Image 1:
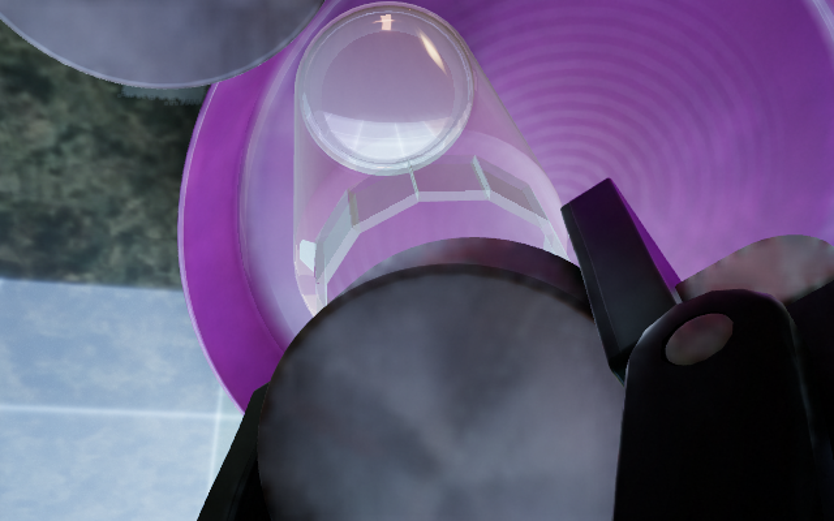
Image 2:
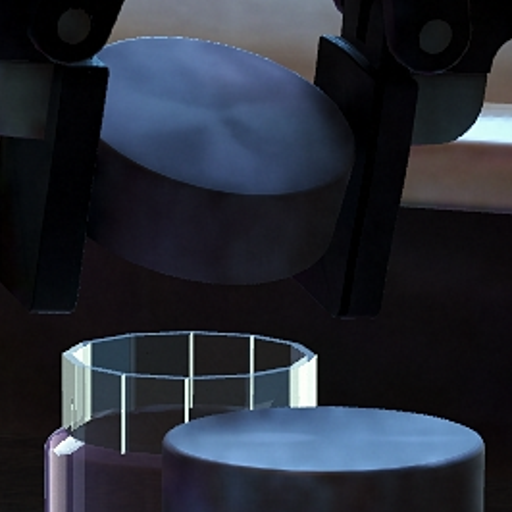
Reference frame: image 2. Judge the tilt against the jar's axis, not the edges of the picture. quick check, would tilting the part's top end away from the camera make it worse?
no
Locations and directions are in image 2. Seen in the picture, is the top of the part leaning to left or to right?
right
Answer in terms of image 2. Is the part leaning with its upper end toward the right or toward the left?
Its upper end is leaning toward the right.
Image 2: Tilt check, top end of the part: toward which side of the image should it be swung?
Left
